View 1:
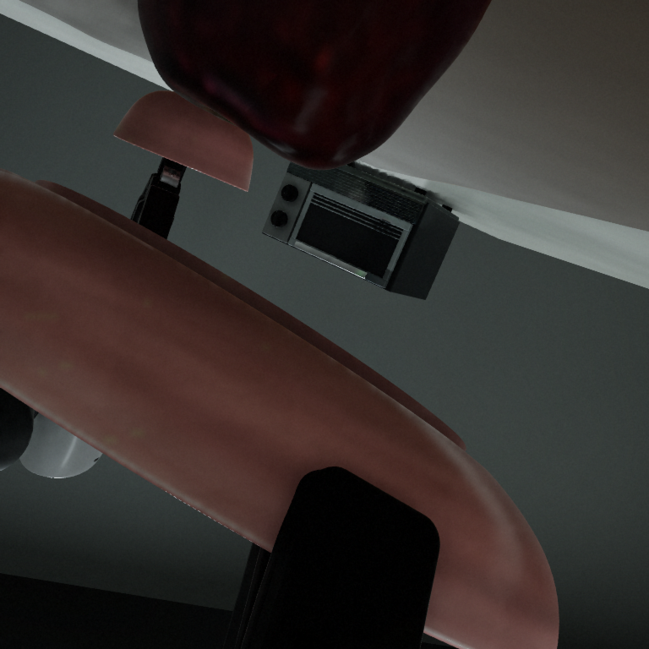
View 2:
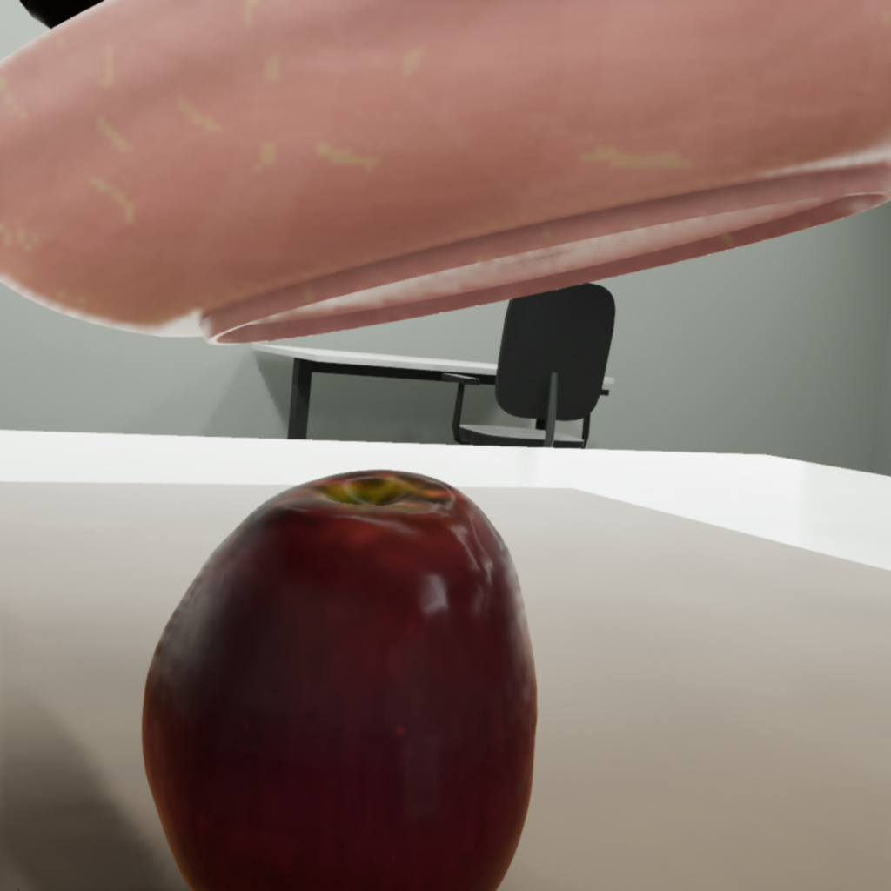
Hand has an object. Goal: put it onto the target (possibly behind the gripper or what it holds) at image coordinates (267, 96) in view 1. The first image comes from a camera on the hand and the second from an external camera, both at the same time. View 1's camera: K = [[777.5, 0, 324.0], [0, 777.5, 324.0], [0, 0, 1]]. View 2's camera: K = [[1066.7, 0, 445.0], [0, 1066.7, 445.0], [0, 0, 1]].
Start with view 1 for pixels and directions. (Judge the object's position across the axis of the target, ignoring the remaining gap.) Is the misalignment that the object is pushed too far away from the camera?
Yes
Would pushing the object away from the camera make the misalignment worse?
Yes
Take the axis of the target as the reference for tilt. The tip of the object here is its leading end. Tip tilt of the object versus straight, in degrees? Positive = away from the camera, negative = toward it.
+14°
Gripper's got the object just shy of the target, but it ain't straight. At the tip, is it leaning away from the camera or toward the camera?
Away
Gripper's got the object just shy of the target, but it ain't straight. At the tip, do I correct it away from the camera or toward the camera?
Toward
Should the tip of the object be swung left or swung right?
It should be swung left.
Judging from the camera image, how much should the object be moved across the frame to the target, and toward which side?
16.8 mm toward the left
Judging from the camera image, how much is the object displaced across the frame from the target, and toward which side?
16.8 mm toward the right
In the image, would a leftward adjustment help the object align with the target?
Yes
